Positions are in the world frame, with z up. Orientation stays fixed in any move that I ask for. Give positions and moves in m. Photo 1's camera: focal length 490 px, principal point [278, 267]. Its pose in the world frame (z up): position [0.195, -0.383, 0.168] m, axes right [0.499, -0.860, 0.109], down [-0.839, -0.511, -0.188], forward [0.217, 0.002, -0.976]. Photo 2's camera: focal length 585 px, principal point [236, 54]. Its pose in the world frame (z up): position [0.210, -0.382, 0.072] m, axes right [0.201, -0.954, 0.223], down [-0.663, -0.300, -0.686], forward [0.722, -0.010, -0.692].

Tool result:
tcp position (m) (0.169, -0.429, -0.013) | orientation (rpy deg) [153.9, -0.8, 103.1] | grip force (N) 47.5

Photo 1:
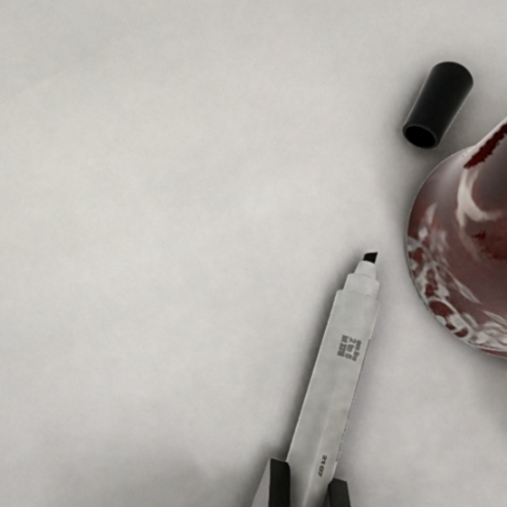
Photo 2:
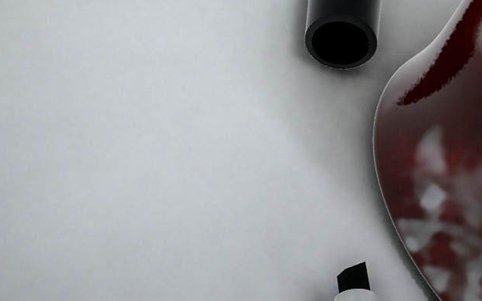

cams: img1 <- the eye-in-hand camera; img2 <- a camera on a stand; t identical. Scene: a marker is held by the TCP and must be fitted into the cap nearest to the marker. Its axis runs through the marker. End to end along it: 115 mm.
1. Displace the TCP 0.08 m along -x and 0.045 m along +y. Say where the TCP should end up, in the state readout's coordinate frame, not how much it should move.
(0.089, -0.384, -0.013)
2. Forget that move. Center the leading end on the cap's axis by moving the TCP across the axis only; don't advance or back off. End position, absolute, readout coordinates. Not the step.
(0.169, -0.424, -0.016)
